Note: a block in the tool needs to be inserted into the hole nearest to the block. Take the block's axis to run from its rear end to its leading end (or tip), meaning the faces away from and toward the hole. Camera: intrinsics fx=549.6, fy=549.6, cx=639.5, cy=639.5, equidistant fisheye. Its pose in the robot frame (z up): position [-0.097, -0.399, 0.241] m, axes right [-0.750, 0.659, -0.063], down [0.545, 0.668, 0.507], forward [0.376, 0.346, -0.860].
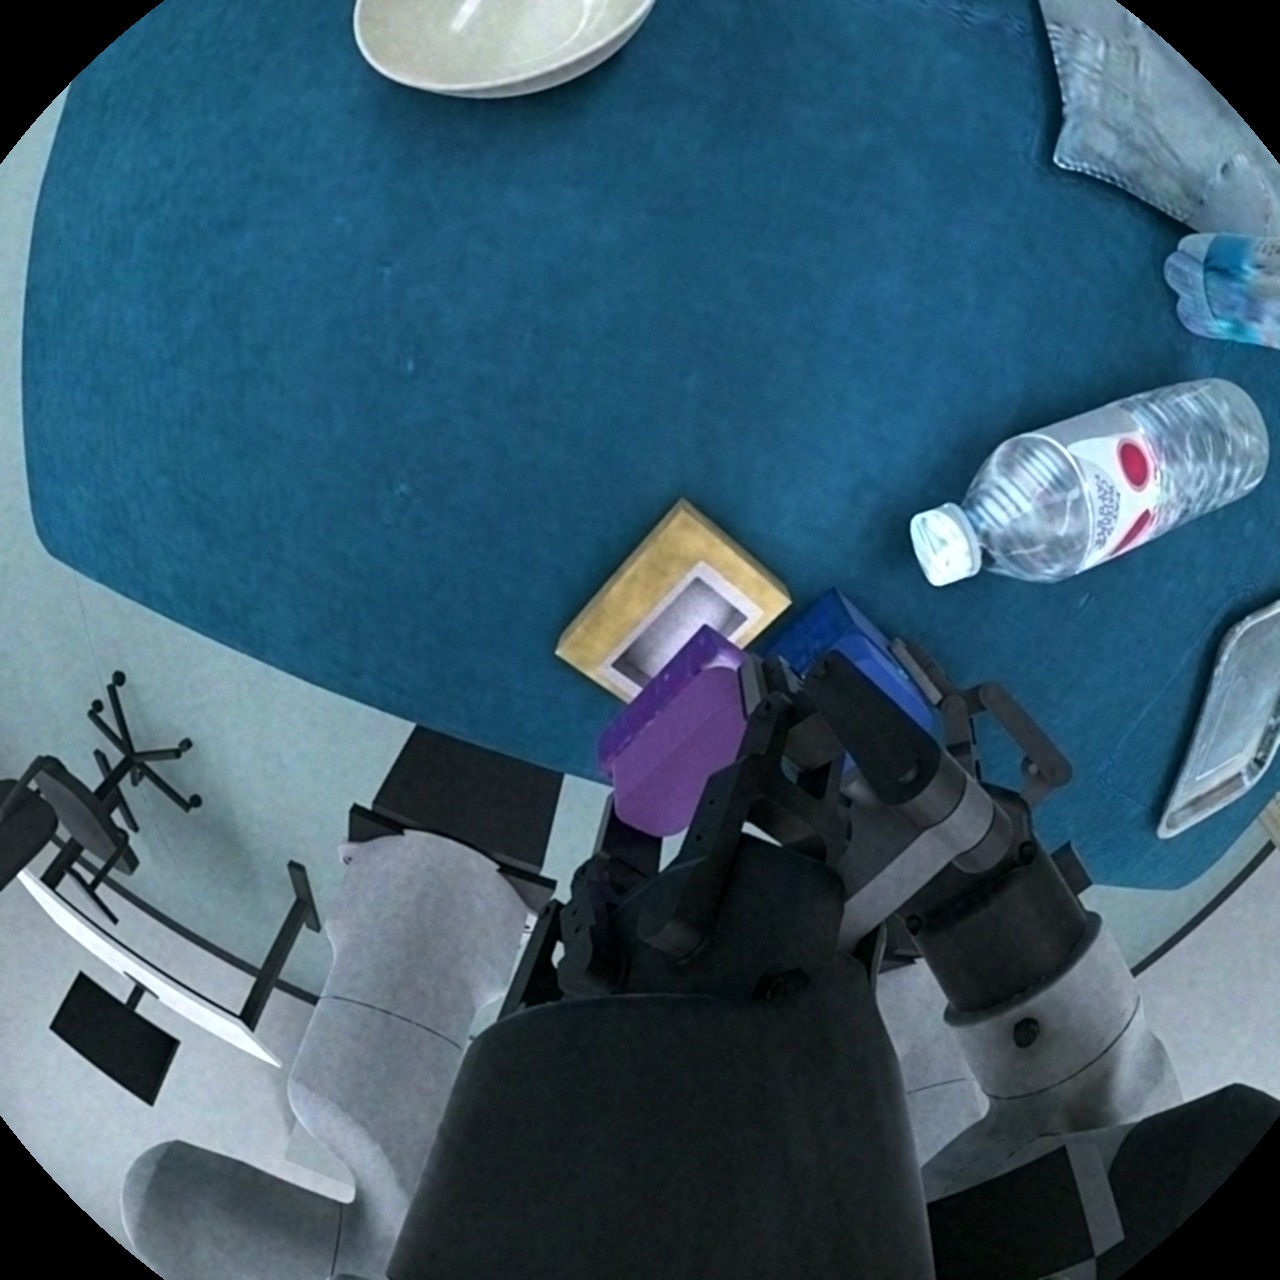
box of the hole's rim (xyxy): [609, 575, 749, 701]

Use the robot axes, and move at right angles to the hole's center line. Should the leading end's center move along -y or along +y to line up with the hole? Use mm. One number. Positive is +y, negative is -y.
6

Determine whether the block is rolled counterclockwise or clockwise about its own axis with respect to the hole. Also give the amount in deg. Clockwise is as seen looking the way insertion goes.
0 deg
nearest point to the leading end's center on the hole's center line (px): (676, 723)
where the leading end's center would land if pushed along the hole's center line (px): (680, 626)

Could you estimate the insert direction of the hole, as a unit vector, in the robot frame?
[0.00, 0.00, -1.00]
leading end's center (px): (679, 705)

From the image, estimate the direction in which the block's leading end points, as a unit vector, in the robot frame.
[0.12, -0.07, -0.99]
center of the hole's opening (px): (677, 642)

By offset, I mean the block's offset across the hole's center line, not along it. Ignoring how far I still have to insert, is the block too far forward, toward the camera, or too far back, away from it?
It's too far forward.

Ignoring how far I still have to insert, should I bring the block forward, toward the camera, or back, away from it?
I should bring it back.
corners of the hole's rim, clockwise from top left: (696, 575), (749, 618), (660, 701), (609, 665)

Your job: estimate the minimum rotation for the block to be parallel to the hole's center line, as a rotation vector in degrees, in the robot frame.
[4, 7, 0]

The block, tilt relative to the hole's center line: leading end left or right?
left

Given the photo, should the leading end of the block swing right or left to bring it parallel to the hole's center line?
right
